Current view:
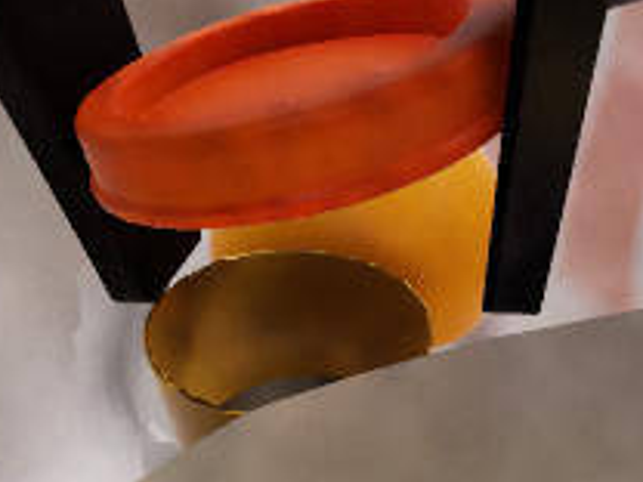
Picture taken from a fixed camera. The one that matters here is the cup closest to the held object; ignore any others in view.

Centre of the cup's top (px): (287,318)
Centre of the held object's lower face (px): (295,126)
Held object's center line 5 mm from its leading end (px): (286,76)
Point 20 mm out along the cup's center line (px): (278,177)
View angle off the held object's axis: 74°
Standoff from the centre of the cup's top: 24 mm
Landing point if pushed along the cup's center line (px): (301,302)
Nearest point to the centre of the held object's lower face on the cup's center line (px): (276,138)

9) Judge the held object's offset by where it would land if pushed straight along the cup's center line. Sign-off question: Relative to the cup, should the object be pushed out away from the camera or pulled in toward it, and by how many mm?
In toward the camera, 4 mm

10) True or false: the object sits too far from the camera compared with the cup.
True

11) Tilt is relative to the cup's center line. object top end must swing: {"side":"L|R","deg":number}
{"side":"R","deg":10}

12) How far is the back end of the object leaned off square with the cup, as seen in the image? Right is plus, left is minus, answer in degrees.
-10°
